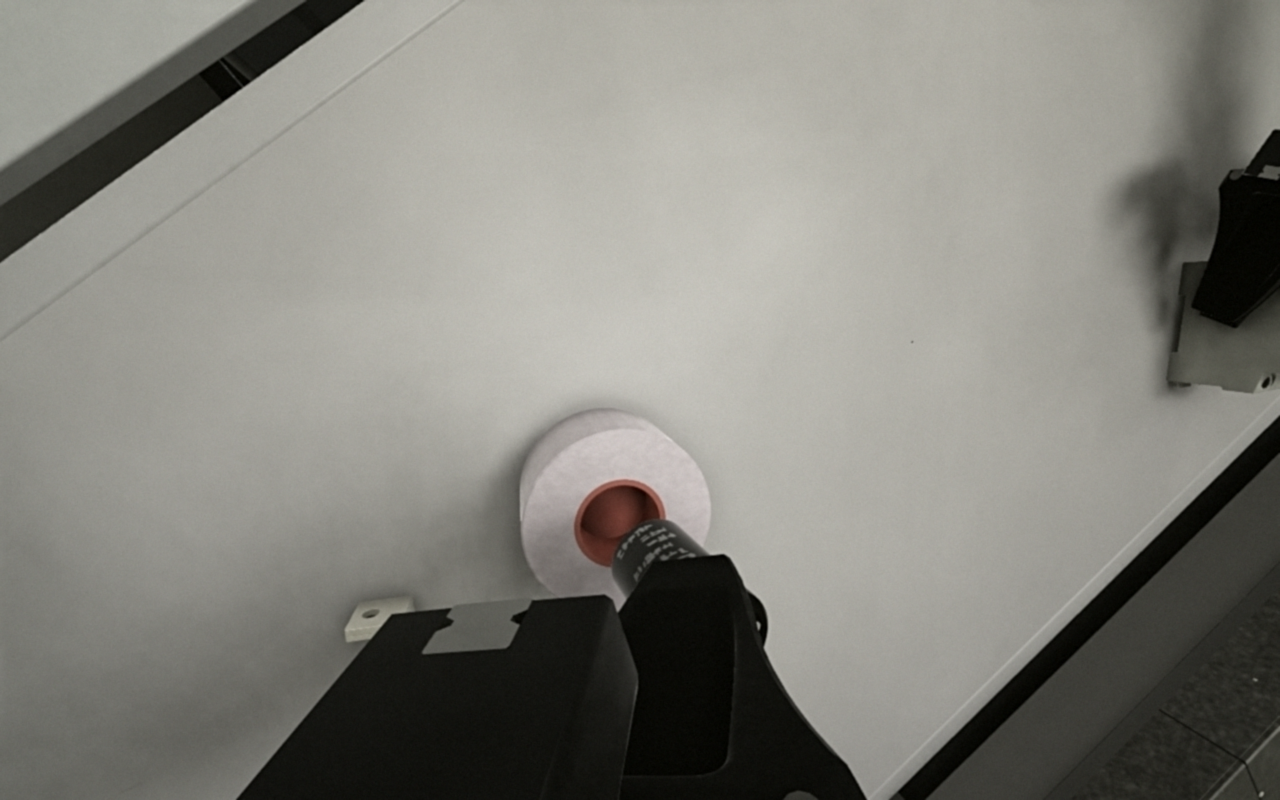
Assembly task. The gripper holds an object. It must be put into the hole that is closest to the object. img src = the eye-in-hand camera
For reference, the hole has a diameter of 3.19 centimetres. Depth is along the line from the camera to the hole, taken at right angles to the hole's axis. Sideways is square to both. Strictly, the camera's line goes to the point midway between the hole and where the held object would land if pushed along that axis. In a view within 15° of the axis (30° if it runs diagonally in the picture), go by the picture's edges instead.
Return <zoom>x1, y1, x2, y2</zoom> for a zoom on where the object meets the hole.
<zoom>520, 410, 720, 610</zoom>
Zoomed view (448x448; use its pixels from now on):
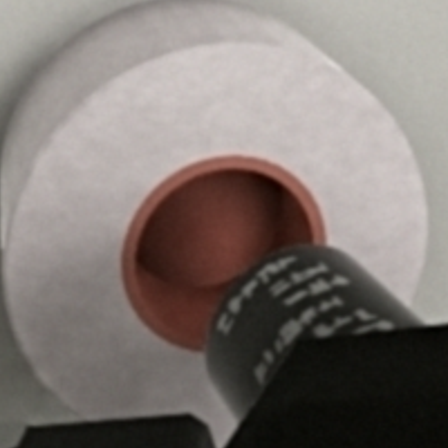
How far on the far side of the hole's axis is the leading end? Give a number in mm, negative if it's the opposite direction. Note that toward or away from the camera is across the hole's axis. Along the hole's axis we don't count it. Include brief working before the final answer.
Leading end at [291, 330], hole at [226, 255]
Gap along the axis ≈ 31.8 mm
Pushed straight in, it lands at [242, 241]
Its miss has a component of 4.7 px closer to the camera
Scale that way ≈ 5.21 px/mm
Offset = 4.7 / 5.21 = 0.9 mm
=> -0.9
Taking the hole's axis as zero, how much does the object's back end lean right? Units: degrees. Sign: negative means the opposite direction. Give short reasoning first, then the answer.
Leading end at [291, 330]
10 mm back along its center line: [321, 365]
If it were straight, that would be at [310, 365]
The difference has a component of 9.5 px right
At about 7.33 px/mm, that's 9.5 / 7.33 = 1.3 mm
Its back end leans asin(1.3 / 10) = 7° that way, so its leading end points left
=> 7
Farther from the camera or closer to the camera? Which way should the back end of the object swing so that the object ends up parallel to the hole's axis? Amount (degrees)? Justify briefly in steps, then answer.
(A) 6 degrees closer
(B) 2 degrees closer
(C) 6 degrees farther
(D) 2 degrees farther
If it were straight, the object would be seen about 32° from end-on
It's seen about 38° from end-on
Its back end leans 38 - 32 = 6° farther from the camera, so its leading end points closer to the camera
=> A
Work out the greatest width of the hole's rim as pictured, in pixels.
186 px
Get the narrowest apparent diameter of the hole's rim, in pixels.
165 px
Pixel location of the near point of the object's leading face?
[255, 257]
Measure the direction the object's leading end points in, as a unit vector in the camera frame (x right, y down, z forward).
[-0.40, -0.19, 0.90]
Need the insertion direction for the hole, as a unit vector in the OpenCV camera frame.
[-0.25, -0.18, 0.95]
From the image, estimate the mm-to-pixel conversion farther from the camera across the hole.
5.2
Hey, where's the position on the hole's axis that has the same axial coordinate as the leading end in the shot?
[271, 347]
